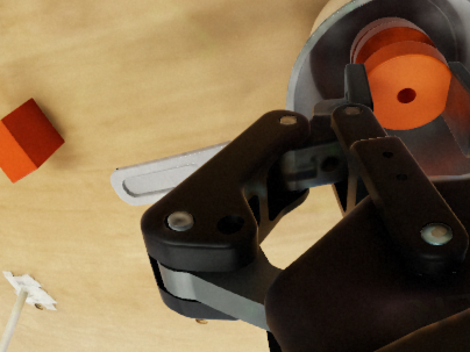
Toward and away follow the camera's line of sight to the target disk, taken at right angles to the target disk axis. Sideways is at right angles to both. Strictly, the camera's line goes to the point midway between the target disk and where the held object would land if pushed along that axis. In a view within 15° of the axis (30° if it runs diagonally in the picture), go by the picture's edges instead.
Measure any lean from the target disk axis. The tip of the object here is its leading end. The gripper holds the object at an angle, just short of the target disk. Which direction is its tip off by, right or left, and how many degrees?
Right, 6 degrees
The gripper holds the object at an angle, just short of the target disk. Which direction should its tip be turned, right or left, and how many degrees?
Left, 6 degrees
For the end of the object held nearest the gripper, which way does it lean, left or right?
left
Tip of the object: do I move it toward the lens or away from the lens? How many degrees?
Away from the lens, 12°
